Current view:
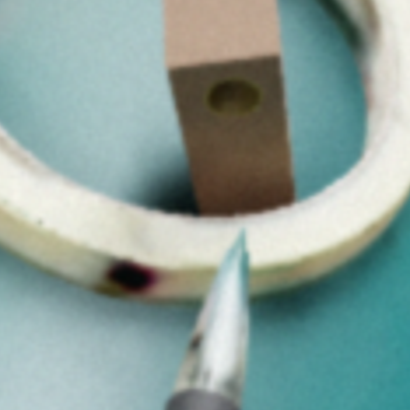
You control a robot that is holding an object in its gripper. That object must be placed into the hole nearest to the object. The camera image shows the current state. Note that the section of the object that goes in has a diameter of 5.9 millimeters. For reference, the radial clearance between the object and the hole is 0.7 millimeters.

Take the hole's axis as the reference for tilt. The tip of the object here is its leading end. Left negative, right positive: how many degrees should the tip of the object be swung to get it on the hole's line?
-13°
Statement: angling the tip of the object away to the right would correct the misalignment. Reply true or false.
false
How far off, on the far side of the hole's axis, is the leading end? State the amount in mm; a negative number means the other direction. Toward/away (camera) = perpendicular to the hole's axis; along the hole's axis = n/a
-3
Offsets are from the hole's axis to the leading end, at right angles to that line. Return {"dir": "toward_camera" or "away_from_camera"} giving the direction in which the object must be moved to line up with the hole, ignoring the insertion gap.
{"dir": "away_from_camera"}
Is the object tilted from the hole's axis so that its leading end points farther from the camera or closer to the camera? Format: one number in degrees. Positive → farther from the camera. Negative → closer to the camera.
1
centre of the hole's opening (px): (233, 97)
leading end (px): (243, 228)
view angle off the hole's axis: 50 deg
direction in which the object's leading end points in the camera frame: [0.19, -0.89, 0.42]
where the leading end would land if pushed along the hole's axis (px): (233, 85)
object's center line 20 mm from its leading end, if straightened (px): (252, 365)
